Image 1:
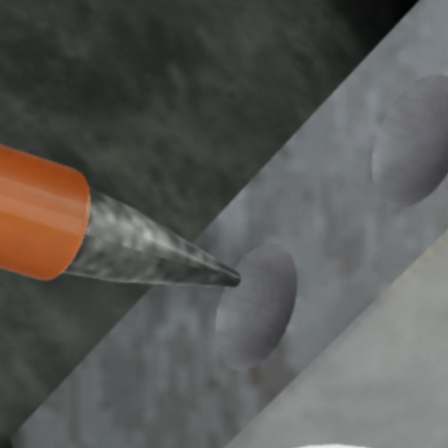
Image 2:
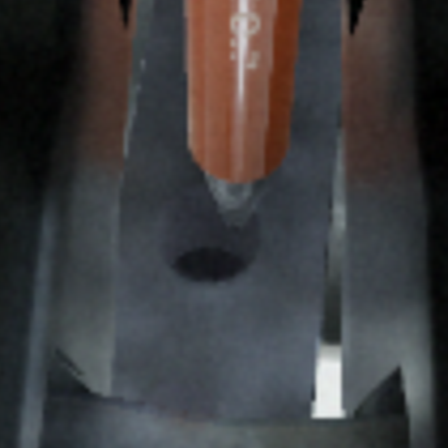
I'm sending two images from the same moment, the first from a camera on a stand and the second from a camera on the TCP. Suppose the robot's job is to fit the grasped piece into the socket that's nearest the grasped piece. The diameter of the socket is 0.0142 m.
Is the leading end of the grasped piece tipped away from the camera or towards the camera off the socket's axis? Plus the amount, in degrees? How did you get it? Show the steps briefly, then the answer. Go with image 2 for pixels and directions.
Leading end at x=235, y=229
30 mm back along its center line: x=239, y=106
If it were straight, that would be at x=237, y=120
The difference has a component of 14.2 px away from the camera
At about 7.6 px/mm, that's 14.2 / 7.6 = 1.9 mm
Its back end leans asin(1.9 / 30) = 4° that way, so its leading end points towards the camera
Answer: towards, 4 degrees
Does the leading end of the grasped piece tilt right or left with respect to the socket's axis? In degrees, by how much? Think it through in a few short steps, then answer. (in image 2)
Leading end at x=235, y=229
30 mm back along its center line: x=239, y=106
If it were straight, that would be at x=237, y=120
The difference has a component of 2.5 px right
At about 8.72 px/mm, that's 2.5 / 8.72 = 0.3 mm
Its back end leans asin(0.3 / 30) = 1° that way, so its leading end points left
Answer: left, 1 degree
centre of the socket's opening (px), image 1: x=255, y=306
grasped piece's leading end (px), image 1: x=239, y=281
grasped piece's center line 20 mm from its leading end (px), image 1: x=81, y=231
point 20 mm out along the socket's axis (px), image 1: x=103, y=250
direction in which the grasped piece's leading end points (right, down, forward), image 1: [0.82, 0.27, 0.51]
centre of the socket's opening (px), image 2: x=207, y=232
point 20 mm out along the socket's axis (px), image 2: x=206, y=163
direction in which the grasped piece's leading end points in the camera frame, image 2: [0.08, 0.61, 0.79]
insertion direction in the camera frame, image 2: [0.09, 0.56, 0.82]
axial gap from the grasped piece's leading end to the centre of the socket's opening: 1.1 mm
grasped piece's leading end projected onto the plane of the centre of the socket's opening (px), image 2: x=235, y=232
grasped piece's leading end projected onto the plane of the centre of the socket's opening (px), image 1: x=246, y=283
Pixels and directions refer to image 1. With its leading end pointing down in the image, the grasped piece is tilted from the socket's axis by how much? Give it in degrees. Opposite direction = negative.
-3
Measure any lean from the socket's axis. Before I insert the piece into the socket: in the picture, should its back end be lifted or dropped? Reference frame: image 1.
Lifted
